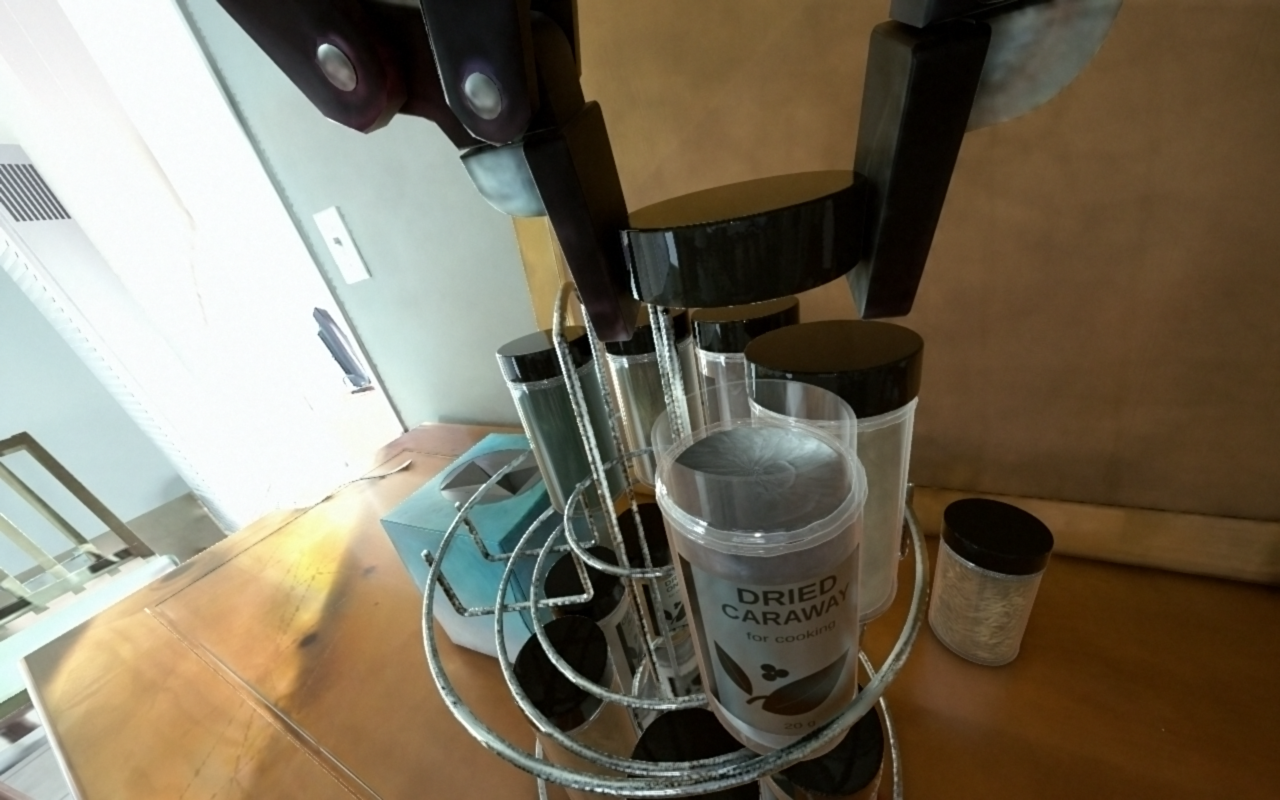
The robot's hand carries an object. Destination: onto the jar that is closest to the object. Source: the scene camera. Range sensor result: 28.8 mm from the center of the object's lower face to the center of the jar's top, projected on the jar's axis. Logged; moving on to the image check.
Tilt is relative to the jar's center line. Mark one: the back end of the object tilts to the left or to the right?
right
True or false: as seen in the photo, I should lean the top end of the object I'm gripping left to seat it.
True
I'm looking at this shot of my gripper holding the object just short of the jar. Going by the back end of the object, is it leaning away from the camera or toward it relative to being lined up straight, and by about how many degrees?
Toward the camera, 7.7°
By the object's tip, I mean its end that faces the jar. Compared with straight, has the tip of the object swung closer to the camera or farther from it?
farther
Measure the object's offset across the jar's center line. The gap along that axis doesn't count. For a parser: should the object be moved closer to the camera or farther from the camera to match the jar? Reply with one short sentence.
It should be moved closer to the camera.
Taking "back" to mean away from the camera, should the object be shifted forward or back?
forward
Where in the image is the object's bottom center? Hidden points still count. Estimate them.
(735,266)
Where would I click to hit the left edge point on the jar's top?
(651,426)
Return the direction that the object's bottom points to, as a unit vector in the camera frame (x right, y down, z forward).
[0.20, 0.82, 0.53]
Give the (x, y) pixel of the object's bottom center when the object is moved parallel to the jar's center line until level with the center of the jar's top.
(747,394)
